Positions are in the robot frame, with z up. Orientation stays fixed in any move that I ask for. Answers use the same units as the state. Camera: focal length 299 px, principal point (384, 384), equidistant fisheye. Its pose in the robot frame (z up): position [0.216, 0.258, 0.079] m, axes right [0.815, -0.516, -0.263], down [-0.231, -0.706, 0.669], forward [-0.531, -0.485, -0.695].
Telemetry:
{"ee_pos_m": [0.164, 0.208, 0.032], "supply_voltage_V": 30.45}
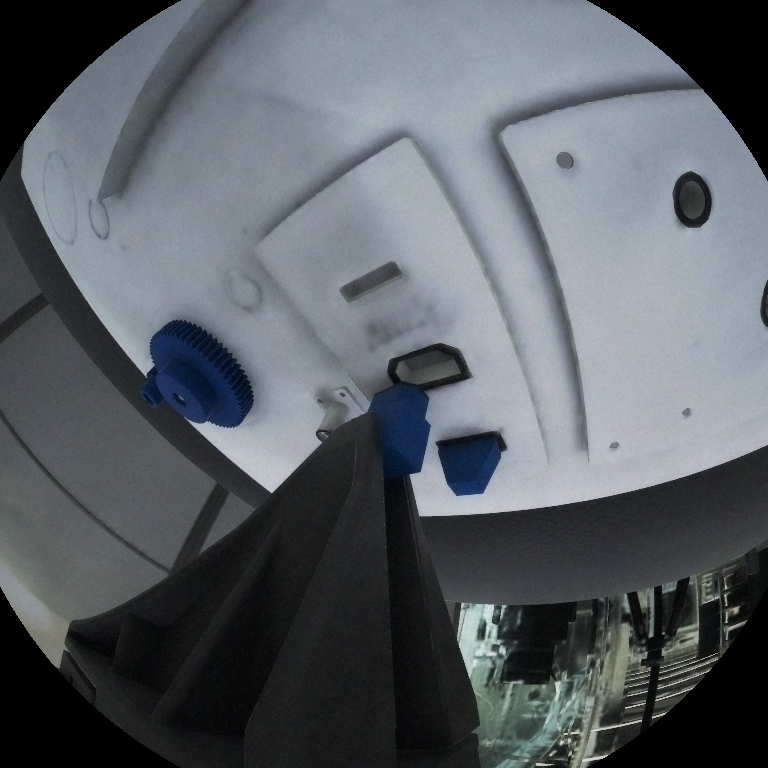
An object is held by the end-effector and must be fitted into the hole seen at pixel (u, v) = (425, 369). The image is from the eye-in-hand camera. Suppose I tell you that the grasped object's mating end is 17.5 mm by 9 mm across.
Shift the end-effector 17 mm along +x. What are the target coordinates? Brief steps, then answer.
Now at [0.164, 0.208, 0.032]
Move by [0.017, 0.000, 0.000]
x: 0.164 + 0.017 = 0.181
y: 0.208 + 0.000 = 0.208
z: 0.032 + 0.000 = 0.032
Answer: [0.181, 0.208, 0.032]
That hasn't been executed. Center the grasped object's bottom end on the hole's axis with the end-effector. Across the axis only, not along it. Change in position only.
[0.012, 0.005, 0.000]
